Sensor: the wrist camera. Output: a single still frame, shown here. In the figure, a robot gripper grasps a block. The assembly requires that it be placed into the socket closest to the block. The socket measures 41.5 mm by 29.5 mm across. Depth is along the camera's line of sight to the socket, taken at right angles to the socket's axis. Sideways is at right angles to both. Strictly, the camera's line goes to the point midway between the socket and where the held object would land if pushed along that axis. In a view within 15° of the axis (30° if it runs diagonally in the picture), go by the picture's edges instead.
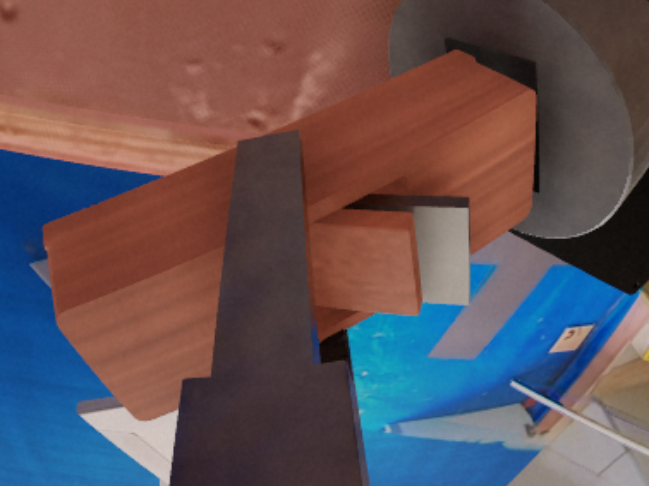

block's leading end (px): [495, 132]
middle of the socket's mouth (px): [493, 116]
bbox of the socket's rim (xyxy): [443, 36, 539, 193]
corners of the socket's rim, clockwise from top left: [443, 36], [535, 61], [539, 193], [460, 158]
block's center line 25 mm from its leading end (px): [419, 175]
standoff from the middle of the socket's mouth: 4.9 mm
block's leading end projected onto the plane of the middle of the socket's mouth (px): [506, 122]

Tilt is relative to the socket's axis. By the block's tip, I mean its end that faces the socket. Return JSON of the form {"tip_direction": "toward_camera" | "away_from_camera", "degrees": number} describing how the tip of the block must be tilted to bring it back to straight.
{"tip_direction": "away_from_camera", "degrees": 4}

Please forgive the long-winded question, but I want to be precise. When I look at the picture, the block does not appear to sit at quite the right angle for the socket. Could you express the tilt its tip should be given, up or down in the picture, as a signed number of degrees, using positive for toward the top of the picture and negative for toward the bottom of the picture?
+8°

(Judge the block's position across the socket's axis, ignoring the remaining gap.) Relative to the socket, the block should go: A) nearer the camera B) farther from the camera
B

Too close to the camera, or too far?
Too close.
